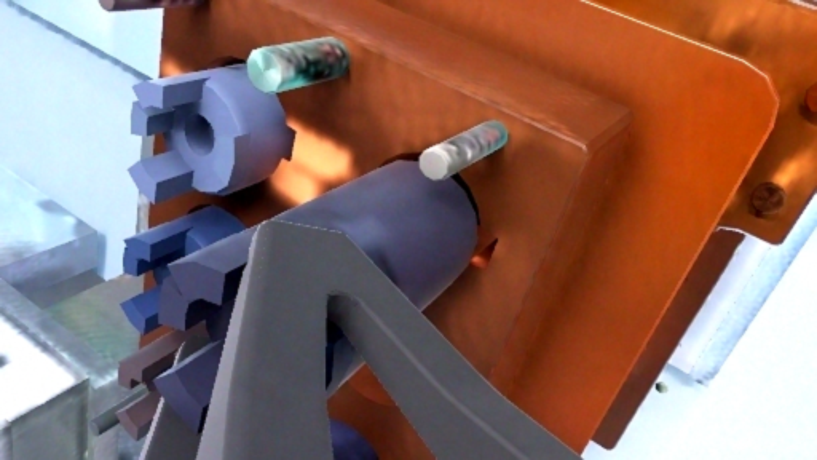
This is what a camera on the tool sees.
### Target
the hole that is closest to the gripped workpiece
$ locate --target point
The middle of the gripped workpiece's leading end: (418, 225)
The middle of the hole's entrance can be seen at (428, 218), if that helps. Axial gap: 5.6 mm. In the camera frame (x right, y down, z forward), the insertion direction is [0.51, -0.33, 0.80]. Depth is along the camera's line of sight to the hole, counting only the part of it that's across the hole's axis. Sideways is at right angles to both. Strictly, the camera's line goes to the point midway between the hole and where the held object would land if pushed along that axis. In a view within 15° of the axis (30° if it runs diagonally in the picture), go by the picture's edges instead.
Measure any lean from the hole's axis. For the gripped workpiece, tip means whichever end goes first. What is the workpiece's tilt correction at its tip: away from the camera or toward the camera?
The tip needs 4° toward the camera.
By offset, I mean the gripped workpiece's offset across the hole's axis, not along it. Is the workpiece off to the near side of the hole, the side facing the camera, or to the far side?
near
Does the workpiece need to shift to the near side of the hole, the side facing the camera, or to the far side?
far
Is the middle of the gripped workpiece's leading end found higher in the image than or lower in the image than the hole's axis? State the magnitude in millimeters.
0.1 mm higher
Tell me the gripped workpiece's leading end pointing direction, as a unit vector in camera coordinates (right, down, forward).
[0.46, -0.31, 0.83]
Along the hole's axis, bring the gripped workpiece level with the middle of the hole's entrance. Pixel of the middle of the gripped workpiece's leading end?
(430, 217)
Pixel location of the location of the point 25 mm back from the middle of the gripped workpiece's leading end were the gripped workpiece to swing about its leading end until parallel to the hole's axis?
(351, 268)
